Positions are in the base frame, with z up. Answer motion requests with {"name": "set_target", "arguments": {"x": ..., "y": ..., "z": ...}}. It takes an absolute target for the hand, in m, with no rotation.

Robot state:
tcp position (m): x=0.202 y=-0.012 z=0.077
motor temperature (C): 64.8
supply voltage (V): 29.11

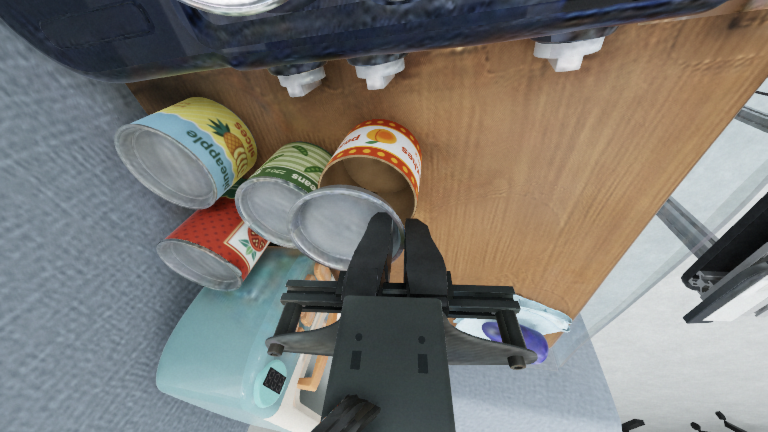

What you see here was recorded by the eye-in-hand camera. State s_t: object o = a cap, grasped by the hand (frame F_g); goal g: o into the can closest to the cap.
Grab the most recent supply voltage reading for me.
29.11 V
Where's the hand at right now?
x=0.202 y=-0.012 z=0.077
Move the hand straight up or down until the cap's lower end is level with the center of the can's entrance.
{"name": "set_target", "arguments": {"x": 0.202, "y": -0.012, "z": 0.053}}
